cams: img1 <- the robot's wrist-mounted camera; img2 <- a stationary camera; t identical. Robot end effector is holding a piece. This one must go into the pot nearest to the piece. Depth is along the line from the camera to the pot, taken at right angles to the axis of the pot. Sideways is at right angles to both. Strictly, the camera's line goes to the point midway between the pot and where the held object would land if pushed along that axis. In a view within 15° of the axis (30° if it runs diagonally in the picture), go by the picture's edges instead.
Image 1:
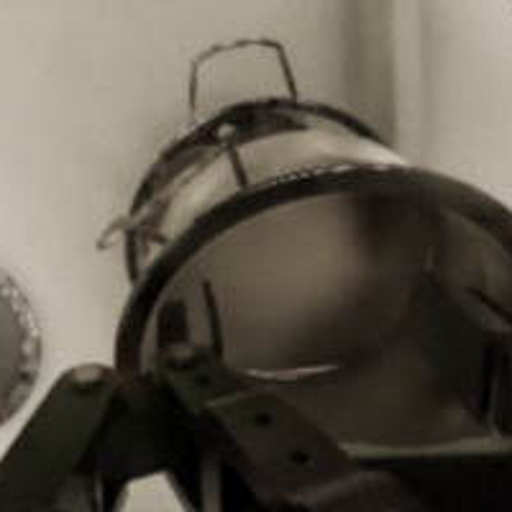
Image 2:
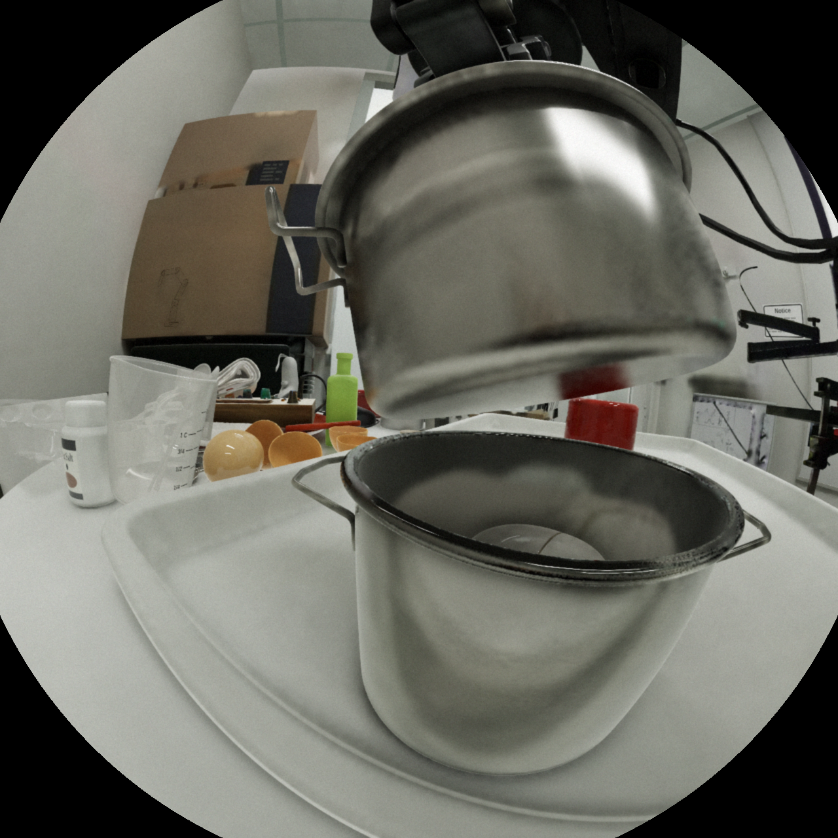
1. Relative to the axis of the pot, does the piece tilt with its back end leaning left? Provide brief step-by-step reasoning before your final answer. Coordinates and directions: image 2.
Leading end at (557, 394)
50 mm back along its center line: (510, 215)
If it were straight, that would be at (557, 201)
The difference has a component of 49.5 px left
At about 3.71 px/mm, that's 49.5 / 3.71 = 13.3 mm
Its back end leans asin(13.3 / 50) = 15° that way, so its leading end points right
Final answer: yes
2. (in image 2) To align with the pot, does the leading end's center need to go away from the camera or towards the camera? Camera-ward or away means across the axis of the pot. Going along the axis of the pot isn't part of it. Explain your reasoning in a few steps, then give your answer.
Image 2: leading end at (557, 394), pot at (548, 464)
Image 1: leading end at (294, 263), pot at (275, 250)
Let g be the gap along the axis, d the offset away from image 2's camera, and s the offset to the right in image 2
s ≈ 0.2 mm
In image 2 it looks 16.2 mm out along the axis: 0.98 g + 0.22 d = 16.2
In image 1 it looks 1.4 mm across the axis (right is positive): -0.83 d + 0.55 s = 1.4
Solving: g = 16.9 mm, d = -1.6 mm
Final answer: away
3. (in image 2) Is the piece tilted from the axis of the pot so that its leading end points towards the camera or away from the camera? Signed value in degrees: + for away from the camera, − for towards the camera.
-4
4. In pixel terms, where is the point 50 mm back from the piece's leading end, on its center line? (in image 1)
(340, 385)
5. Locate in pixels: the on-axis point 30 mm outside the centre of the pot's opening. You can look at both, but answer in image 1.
(300, 278)
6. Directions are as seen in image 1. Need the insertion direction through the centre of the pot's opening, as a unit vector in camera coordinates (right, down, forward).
[-0.03, -0.19, 0.98]
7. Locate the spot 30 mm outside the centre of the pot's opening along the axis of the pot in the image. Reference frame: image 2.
(560, 339)
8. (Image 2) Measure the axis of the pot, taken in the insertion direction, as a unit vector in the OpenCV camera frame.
[-0.07, 0.99, 0.12]
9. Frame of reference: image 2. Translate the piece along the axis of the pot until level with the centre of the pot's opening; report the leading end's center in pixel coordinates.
(548, 465)
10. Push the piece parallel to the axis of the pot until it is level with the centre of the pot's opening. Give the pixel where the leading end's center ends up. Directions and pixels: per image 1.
(280, 248)
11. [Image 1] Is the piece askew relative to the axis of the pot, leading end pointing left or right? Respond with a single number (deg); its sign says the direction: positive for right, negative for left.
2
